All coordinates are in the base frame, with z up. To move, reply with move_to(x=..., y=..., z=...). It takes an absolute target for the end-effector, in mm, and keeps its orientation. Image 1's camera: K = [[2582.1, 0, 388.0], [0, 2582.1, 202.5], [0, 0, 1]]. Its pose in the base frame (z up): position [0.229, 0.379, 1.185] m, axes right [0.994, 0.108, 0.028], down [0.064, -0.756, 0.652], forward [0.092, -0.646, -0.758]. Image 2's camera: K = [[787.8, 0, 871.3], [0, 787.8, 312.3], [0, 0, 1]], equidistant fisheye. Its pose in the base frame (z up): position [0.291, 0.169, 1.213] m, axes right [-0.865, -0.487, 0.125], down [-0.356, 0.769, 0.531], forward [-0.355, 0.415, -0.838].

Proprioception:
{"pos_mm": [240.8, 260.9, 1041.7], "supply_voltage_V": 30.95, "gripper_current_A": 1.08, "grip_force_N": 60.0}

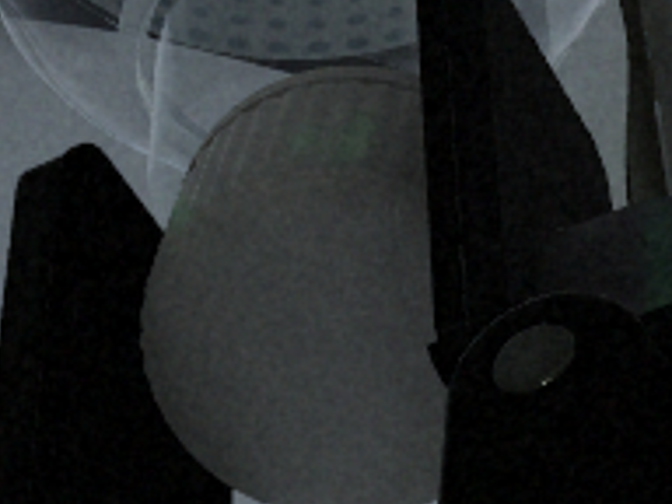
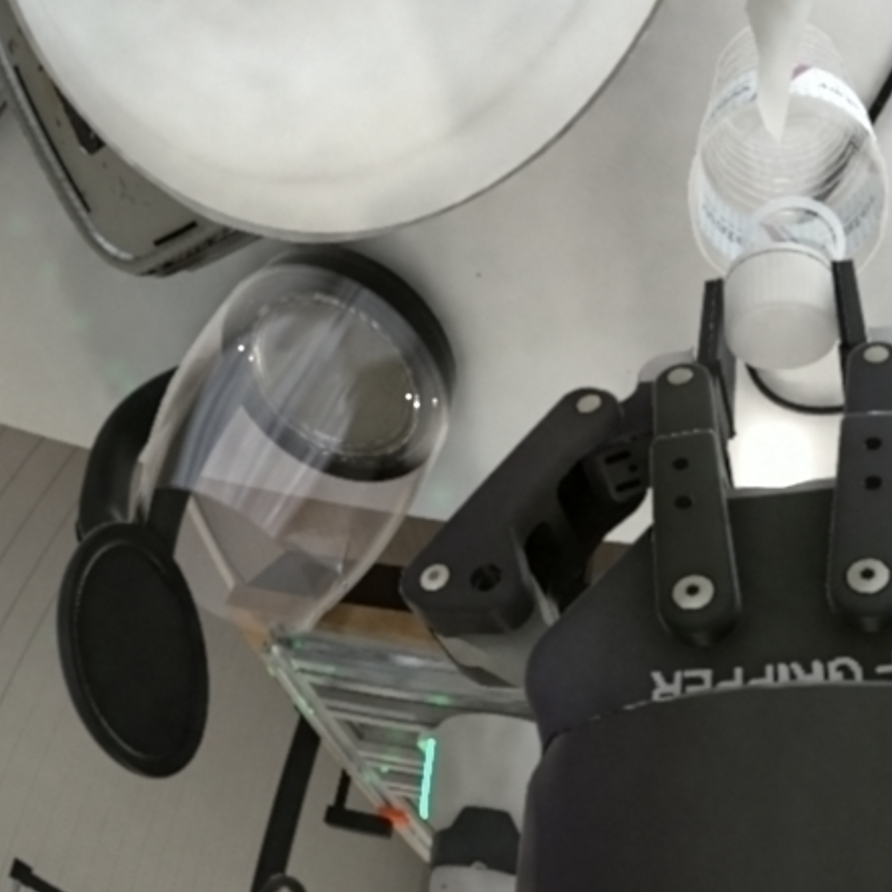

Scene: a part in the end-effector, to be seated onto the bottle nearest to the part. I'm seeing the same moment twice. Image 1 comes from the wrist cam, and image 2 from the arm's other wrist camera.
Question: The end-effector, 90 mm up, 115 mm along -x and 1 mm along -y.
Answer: move_to(x=125.8, y=259.9, z=1131.7)
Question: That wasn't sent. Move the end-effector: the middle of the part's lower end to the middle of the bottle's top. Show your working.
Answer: Now at [240.8, 260.9, 1041.7]
Move by [-4.8, -0.3, -5.9]
x: 240.8 - 4.8 = 236.0
y: 260.9 - 0.3 = 260.6
z: 1041.7 - 5.9 = 1035.8
Final answer: move_to(x=236.0, y=260.6, z=1035.8)
